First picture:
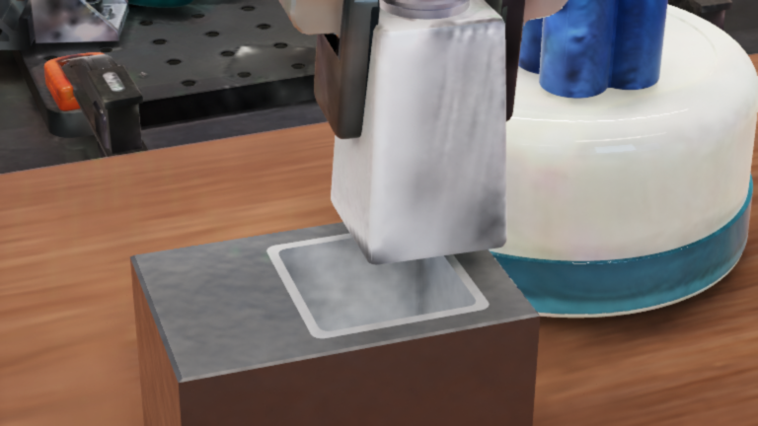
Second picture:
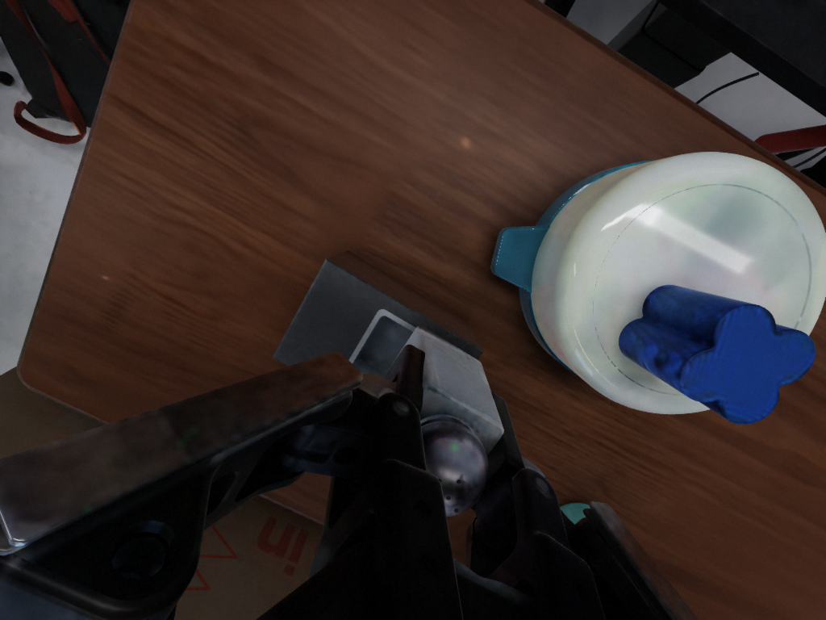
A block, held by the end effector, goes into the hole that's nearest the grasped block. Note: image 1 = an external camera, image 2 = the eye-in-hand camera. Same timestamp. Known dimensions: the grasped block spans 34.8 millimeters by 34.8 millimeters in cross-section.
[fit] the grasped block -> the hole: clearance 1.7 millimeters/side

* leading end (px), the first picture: (416, 224)
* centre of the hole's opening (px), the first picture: (374, 276)
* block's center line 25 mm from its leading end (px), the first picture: (419, 131)
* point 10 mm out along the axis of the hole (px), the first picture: (375, 240)
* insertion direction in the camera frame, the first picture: [-0.01, 0.87, 0.49]
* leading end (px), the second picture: (430, 373)
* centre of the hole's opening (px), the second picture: (396, 367)
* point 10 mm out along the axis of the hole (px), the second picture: (395, 375)
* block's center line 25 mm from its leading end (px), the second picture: (433, 398)
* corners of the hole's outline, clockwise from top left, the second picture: (382, 313), (452, 354), (410, 417), (342, 379)
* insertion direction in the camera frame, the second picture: [0.02, -0.23, 0.97]
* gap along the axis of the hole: 7.4 mm
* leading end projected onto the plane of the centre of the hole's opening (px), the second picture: (429, 367)
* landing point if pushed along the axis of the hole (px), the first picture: (415, 251)
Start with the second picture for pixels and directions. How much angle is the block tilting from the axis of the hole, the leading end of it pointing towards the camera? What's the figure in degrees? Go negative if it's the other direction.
-1
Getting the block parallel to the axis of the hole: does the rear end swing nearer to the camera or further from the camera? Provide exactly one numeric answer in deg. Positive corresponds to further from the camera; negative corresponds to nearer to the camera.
1
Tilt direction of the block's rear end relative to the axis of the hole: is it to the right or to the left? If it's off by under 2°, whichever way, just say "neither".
neither
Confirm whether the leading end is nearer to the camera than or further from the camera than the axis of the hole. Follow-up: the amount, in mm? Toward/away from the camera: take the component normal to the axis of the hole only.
0.7 mm nearer
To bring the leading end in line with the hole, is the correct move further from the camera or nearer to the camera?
further
